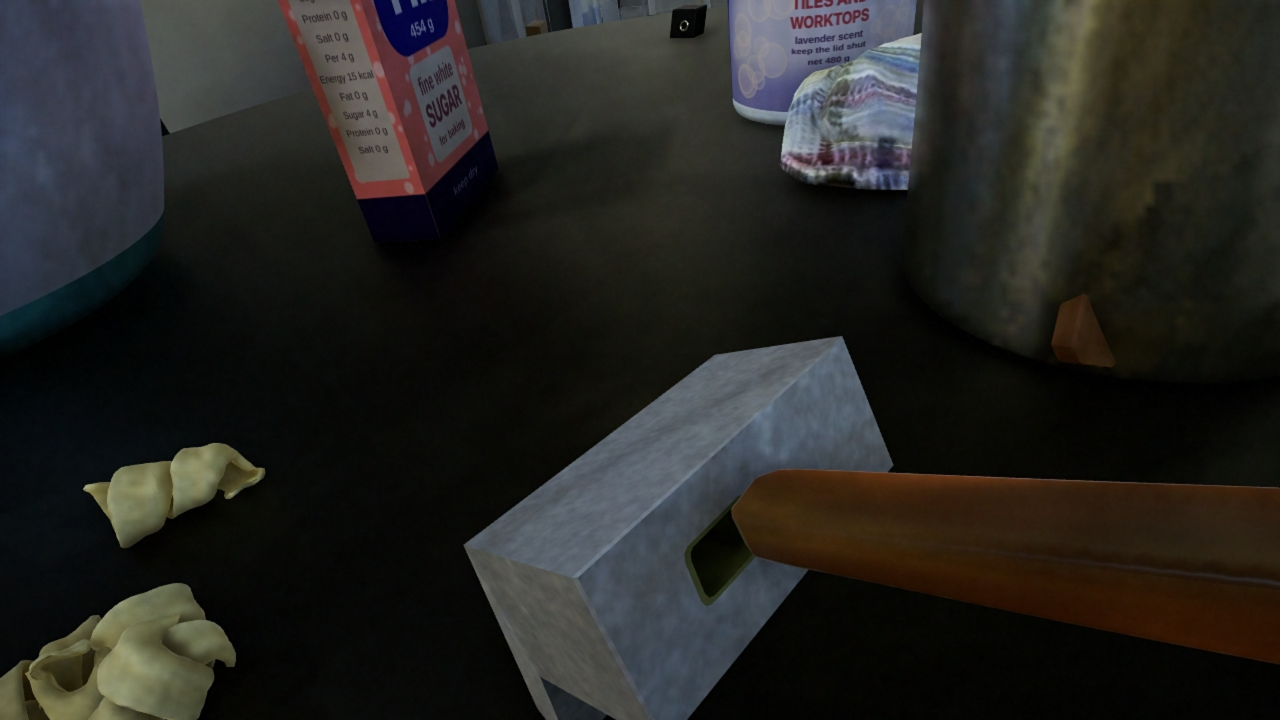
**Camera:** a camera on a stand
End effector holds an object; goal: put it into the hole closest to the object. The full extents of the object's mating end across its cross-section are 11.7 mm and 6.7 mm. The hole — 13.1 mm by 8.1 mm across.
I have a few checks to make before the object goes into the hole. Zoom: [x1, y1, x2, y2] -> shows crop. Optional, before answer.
[580, 180, 1120, 720]
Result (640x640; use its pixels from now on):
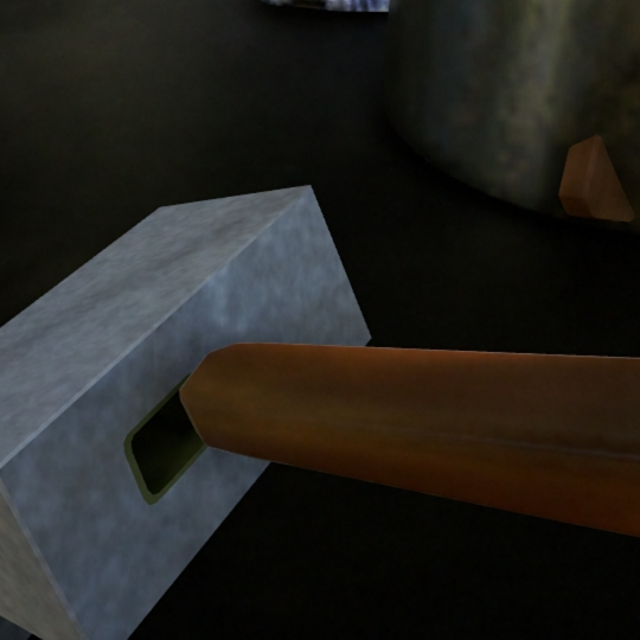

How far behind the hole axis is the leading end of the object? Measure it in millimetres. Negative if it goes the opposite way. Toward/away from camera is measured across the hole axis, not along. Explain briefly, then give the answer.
Leading end at [201, 390], hole at [173, 436]
Gap along the axis ≈ 6.1 mm
Pushed straight in, it lands at [163, 386]
Its miss has a component of 15.1 px toward the viewer
Scale that way ≈ 5.97 px/mm
Offset = 15.1 / 5.97 = 2.5 mm
Answer: -2.5

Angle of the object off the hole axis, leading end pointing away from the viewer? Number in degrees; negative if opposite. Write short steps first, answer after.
If it were straight, the object would be seen about 47° from end-on
It's seen about 48° from end-on
Its rear end leans 48 - 47 = 1° away from the viewer, so its leading end points toward the viewer
Answer: -1

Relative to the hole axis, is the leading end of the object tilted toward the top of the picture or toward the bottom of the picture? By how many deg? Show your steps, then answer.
Leading end at [201, 390]
30 mm back along its center line: [470, 424]
If it were straight, that would be at [467, 419]
The difference has a component of 4.9 px toward the bottom of the picture
At about 12.25 px/mm, that's 4.9 / 12.25 = 0.4 mm
Its rear end leans asin(0.4 / 30) = 1° that way, so its leading end points toward the top of the picture
Answer: 1° up

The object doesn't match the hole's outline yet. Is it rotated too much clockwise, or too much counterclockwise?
It's rotated too much counterclockwise.
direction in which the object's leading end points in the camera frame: [-0.62, 0.08, 0.78]
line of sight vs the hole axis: 46°
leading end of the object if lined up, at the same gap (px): [211, 443]
